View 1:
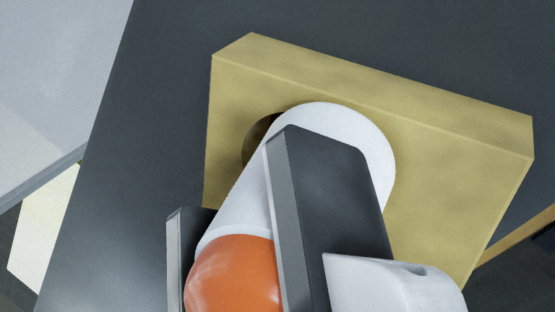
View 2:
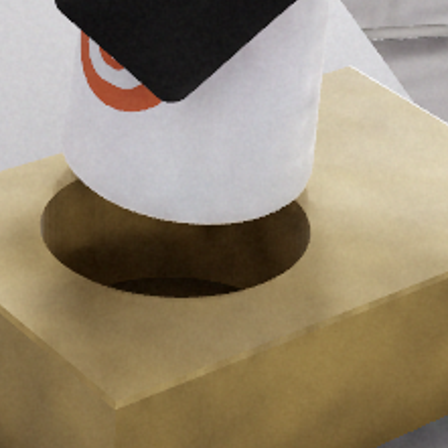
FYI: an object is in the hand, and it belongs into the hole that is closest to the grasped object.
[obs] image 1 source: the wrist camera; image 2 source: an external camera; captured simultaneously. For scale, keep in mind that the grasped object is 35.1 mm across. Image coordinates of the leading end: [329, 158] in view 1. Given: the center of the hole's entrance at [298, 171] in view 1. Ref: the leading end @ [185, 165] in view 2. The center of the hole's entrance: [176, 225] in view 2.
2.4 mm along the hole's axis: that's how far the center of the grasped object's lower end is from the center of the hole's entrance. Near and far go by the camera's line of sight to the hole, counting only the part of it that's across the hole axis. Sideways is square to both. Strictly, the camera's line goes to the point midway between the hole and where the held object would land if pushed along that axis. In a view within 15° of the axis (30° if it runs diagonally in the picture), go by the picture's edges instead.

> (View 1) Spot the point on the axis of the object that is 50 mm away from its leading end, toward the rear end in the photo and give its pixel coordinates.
[255, 306]

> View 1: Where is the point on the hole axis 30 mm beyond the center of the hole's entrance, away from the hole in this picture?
[251, 234]

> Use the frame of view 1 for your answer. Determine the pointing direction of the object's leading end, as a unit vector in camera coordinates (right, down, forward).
[0.35, -0.54, 0.76]

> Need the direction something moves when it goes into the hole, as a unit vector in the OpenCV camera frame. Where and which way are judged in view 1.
[0.40, -0.47, 0.79]

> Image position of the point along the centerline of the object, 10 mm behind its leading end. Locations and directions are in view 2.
[194, 103]

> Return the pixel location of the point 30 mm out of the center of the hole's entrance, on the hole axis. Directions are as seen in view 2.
[182, 25]

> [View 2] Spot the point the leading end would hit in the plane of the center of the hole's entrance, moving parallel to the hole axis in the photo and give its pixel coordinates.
[185, 180]

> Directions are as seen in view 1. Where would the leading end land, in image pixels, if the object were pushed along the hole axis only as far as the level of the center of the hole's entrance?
[332, 153]

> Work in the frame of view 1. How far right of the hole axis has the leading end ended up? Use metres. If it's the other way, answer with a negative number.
0.0049

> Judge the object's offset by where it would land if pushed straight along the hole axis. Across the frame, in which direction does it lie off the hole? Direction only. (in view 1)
right

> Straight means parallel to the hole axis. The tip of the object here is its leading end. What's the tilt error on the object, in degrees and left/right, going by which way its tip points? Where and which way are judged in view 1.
5° left

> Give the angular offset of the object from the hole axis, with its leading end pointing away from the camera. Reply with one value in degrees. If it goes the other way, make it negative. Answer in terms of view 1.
-2

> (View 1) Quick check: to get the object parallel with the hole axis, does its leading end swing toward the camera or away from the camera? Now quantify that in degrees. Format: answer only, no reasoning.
away, 2°

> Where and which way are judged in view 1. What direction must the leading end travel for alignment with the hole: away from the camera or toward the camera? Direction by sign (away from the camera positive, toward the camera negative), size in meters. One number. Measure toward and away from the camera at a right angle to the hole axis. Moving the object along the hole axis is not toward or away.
0.0115

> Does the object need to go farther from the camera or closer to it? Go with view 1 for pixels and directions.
Farther from the camera, by 11.5 mm.
